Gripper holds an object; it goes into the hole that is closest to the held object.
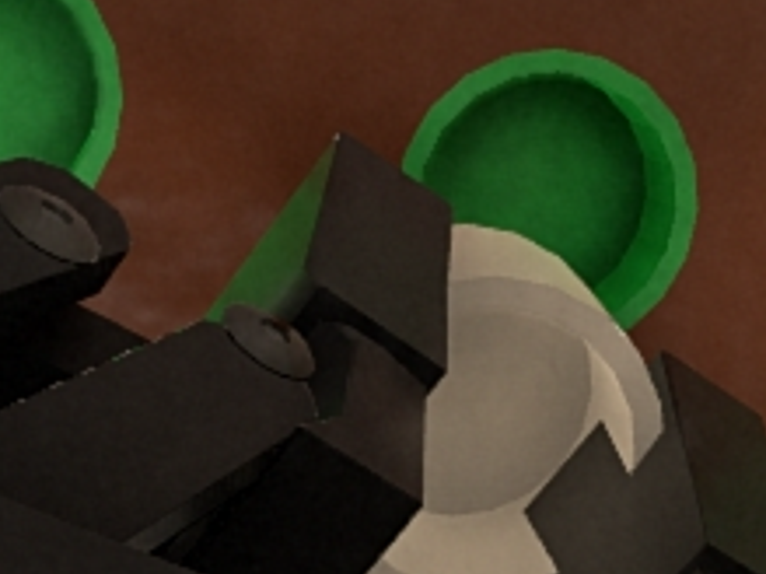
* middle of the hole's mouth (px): [548, 205]
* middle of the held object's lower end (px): [454, 378]
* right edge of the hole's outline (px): [676, 203]
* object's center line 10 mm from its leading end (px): [476, 430]
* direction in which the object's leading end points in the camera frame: [-0.10, -0.29, 0.95]
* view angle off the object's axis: 17 degrees
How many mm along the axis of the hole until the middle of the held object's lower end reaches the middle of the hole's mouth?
Can't tell exactly when looking along the axis: roughly 18 to 34 mm. A look from the side would help.
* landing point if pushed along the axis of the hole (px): [384, 286]
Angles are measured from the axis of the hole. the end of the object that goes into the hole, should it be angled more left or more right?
left
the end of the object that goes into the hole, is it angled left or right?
right
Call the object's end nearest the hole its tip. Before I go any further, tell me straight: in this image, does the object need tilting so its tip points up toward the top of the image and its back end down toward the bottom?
No
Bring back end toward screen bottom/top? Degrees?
Toward screen top, 3°
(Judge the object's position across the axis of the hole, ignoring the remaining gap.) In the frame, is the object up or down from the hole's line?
It's down from the line in the frame.
